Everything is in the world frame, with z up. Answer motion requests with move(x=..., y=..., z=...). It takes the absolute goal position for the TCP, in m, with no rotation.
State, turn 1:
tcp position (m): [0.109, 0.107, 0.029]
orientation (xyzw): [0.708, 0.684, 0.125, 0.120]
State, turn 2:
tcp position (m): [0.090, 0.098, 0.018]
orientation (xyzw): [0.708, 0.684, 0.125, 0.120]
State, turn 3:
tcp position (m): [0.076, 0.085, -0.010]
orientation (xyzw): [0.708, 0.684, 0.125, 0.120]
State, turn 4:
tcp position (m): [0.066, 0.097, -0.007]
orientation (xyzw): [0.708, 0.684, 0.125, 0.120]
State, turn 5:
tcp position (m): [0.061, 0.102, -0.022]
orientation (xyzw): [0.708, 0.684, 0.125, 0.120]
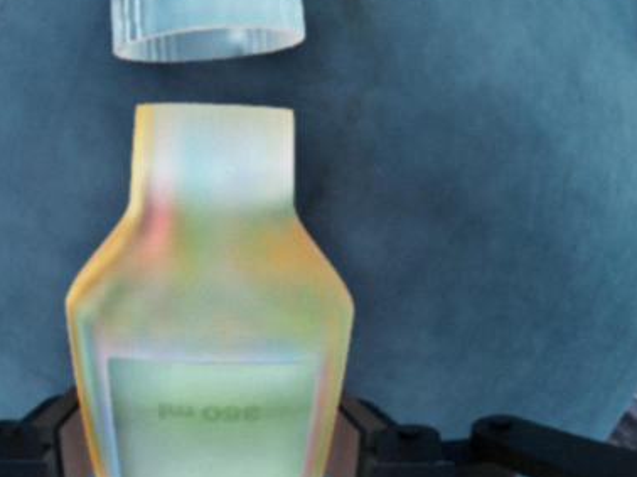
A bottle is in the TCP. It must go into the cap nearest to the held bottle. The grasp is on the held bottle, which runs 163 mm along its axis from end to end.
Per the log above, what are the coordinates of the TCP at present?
[0.061, 0.102, -0.022]
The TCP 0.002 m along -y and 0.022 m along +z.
move(x=0.061, y=0.100, z=0.000)
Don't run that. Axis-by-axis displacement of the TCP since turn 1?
[-0.048, -0.005, -0.051]
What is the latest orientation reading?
[0.708, 0.684, 0.125, 0.120]
